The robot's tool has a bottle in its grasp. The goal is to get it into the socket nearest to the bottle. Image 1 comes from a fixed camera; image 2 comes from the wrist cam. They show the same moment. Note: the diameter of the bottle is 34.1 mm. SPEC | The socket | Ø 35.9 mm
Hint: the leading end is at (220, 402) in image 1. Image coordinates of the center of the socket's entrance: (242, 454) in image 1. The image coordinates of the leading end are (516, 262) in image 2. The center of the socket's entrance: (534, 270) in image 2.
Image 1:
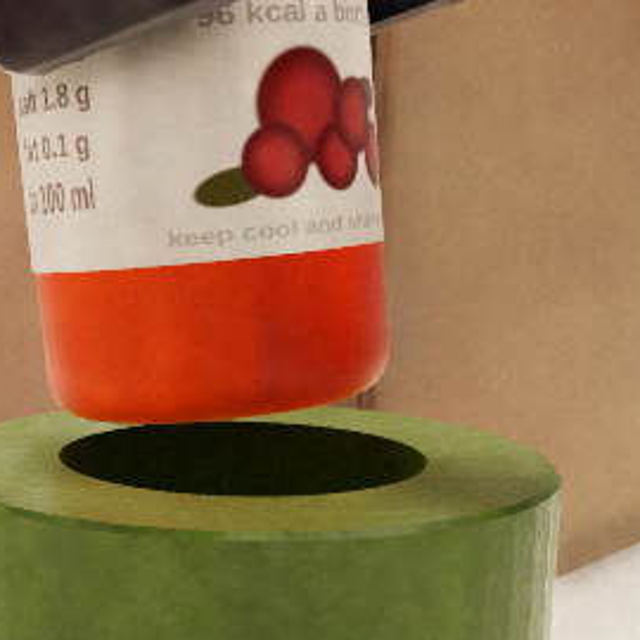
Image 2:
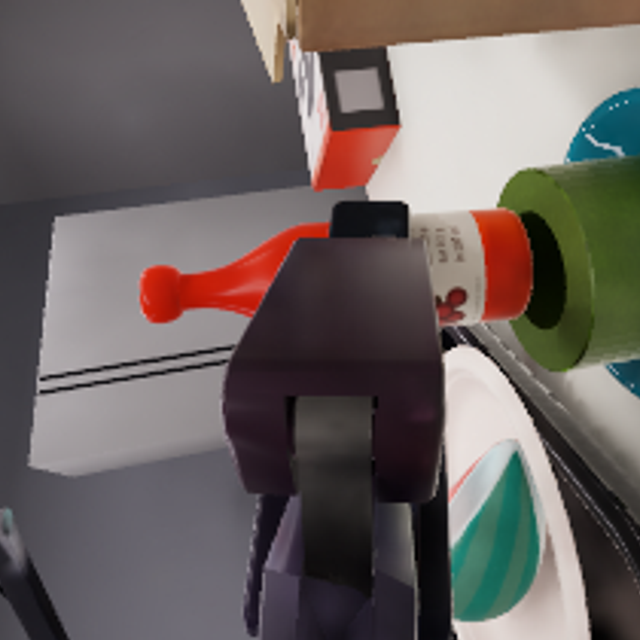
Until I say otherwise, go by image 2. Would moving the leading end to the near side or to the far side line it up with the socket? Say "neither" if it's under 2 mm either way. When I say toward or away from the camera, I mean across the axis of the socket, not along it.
neither
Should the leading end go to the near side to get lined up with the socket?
Yes
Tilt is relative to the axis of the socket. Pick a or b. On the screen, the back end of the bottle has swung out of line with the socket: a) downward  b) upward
b
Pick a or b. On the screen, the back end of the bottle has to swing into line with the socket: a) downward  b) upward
a
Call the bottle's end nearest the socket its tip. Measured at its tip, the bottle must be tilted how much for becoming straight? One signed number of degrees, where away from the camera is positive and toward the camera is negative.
+5.3°
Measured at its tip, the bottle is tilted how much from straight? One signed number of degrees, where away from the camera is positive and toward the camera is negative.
-5.3°
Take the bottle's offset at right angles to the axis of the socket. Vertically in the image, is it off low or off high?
High
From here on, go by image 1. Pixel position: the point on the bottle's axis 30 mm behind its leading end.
(193, 92)
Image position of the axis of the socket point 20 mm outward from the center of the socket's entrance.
(246, 248)
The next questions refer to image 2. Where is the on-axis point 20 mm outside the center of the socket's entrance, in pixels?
(471, 280)
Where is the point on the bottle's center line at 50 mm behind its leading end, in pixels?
(350, 277)
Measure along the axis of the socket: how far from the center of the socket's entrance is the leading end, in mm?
4.7 mm
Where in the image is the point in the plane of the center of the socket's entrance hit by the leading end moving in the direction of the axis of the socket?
(530, 260)
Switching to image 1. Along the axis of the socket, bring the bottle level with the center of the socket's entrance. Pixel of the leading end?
(220, 448)
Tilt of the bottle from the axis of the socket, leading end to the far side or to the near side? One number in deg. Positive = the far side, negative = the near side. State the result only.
-2.1
